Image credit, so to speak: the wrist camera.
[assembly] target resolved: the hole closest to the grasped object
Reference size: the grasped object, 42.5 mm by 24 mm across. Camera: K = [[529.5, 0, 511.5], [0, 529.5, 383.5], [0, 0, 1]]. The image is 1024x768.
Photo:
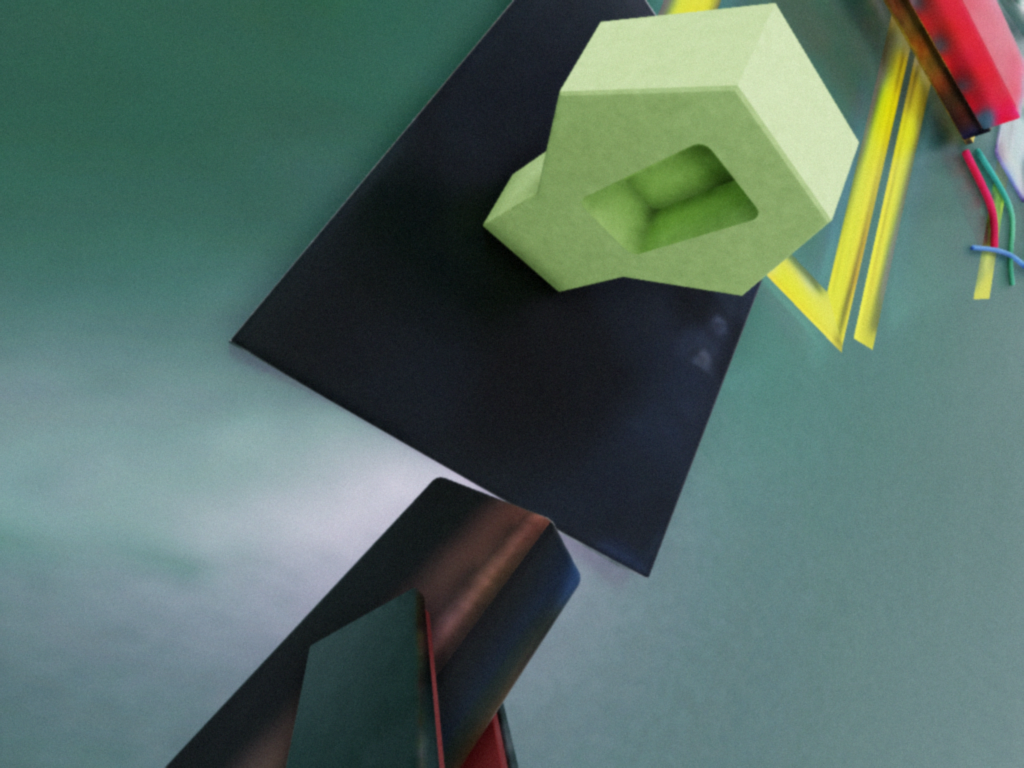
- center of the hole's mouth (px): (661, 208)
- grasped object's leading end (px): (507, 521)
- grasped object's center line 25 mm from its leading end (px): (443, 602)
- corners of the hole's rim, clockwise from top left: (577, 200), (703, 139), (763, 216), (632, 256)
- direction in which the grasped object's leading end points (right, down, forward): [0.60, -0.63, 0.50]
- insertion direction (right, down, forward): [0.44, -0.85, 0.28]
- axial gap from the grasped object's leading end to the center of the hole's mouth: 0.0892 m
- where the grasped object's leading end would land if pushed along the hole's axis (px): (636, 249)
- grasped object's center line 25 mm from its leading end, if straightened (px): (462, 616)
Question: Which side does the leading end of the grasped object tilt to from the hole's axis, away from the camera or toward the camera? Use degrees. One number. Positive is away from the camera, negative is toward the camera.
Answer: 16
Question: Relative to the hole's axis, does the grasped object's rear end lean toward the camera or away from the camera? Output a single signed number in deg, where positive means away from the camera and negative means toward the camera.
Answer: -16
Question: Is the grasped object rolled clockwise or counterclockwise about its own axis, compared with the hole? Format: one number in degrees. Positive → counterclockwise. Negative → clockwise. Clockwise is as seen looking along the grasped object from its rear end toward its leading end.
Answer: -16
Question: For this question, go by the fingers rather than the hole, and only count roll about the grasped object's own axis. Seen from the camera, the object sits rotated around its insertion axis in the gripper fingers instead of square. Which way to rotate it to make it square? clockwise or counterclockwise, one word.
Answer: counterclockwise
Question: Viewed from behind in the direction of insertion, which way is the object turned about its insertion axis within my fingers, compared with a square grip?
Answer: Clockwise
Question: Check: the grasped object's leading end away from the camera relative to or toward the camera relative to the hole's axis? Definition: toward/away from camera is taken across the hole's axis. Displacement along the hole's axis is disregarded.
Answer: away
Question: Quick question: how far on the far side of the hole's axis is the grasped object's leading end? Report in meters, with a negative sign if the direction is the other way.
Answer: 0.0214
